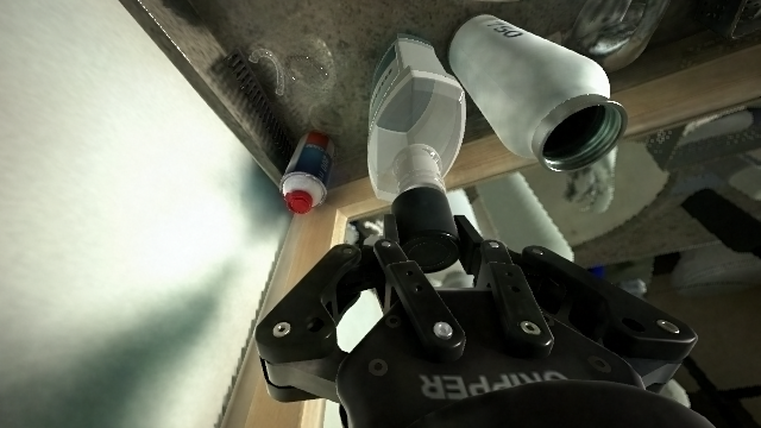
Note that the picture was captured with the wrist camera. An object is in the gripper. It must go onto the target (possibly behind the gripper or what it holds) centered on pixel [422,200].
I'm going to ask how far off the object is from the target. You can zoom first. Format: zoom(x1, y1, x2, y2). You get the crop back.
zoom(370, 160, 490, 280)
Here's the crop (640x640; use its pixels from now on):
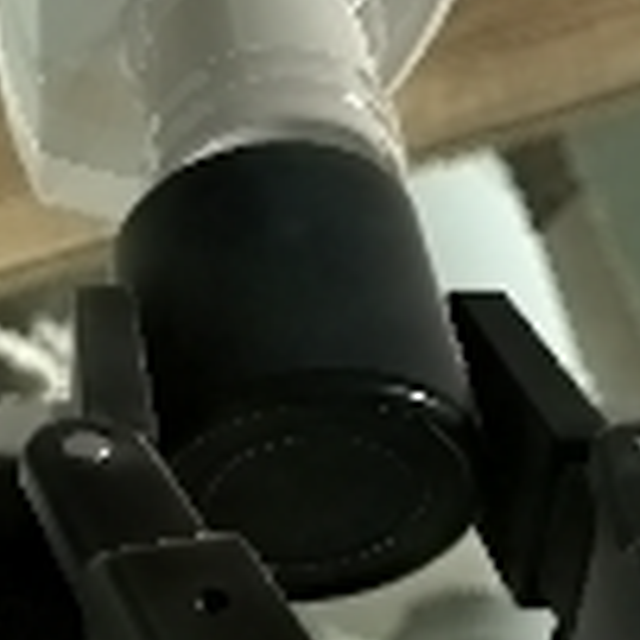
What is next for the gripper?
Shift the object 2.9 mm to the right and 2.0 mm toward the viewer. Then slide it straight on.
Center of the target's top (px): [278, 214]
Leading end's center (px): [264, 260]
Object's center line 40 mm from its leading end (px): [308, 502]
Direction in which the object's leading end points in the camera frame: [-0.01, -0.69, 0.72]
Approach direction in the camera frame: [-0.01, -0.70, 0.71]
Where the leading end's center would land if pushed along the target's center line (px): [259, 228]
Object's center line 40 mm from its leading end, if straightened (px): [305, 504]
